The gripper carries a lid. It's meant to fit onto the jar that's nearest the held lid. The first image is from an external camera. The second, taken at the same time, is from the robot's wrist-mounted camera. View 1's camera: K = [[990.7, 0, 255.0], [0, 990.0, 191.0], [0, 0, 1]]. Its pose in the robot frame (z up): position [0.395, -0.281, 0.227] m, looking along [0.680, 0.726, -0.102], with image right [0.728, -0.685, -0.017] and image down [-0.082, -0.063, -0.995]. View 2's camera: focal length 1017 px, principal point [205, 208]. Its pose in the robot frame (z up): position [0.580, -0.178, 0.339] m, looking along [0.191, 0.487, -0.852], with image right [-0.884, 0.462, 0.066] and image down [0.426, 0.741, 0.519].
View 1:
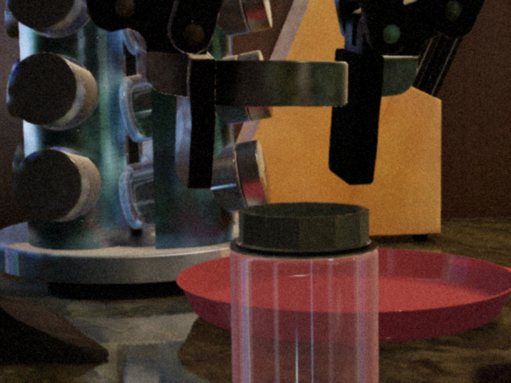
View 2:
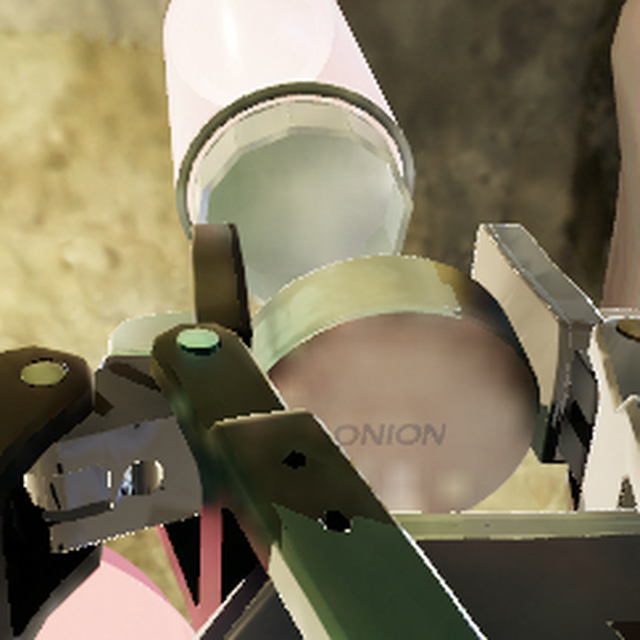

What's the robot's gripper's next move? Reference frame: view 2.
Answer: Move the lid 3 mm to the left and 10 mm nearer to the camera. Then guide it straight on.
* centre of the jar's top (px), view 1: [303, 209]
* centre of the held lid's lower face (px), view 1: [272, 105]
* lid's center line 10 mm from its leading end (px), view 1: [273, 71]
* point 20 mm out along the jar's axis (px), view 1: [302, 140]
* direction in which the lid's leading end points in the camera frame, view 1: [0.00, 0.99, 0.10]
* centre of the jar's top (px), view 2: [304, 222]
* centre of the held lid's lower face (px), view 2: [371, 373]
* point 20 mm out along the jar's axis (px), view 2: [323, 291]
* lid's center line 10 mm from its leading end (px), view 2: [384, 419]
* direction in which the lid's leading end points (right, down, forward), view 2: [-0.05, -0.51, 0.86]
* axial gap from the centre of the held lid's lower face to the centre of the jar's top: 30 mm
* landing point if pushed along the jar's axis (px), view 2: [336, 261]
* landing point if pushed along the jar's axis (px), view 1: [274, 207]
